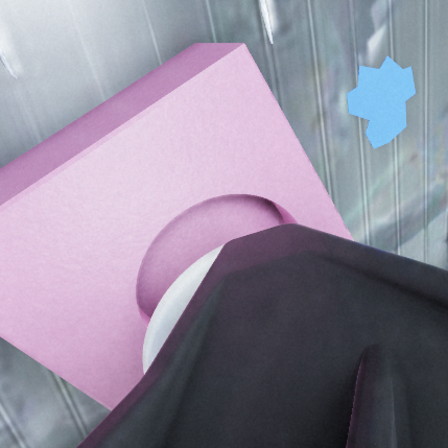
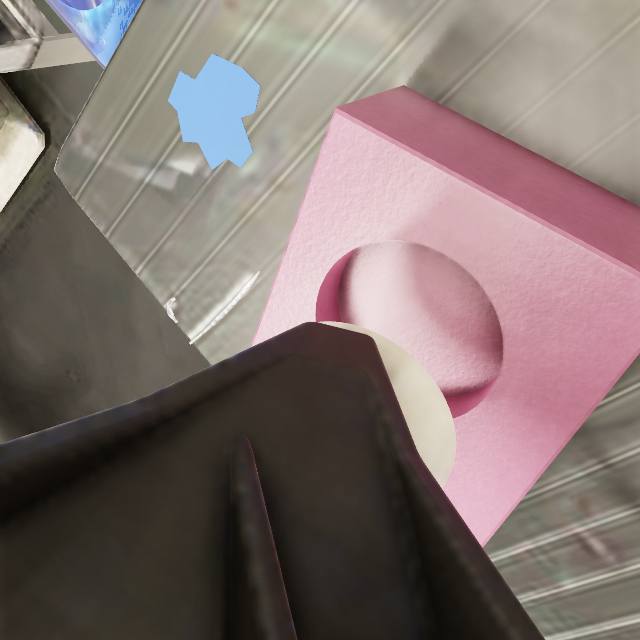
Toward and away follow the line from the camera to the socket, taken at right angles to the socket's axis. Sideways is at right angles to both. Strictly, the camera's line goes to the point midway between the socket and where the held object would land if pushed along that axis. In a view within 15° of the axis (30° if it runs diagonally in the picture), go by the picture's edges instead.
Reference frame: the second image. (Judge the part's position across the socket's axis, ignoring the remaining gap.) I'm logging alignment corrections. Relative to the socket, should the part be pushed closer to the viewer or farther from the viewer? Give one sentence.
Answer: It should be pushed closer to the viewer.
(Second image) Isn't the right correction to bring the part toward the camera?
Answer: Yes
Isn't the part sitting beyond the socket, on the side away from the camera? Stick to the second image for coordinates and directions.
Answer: Yes
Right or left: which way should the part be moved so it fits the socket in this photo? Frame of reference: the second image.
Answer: left
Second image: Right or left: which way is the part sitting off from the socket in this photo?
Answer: right
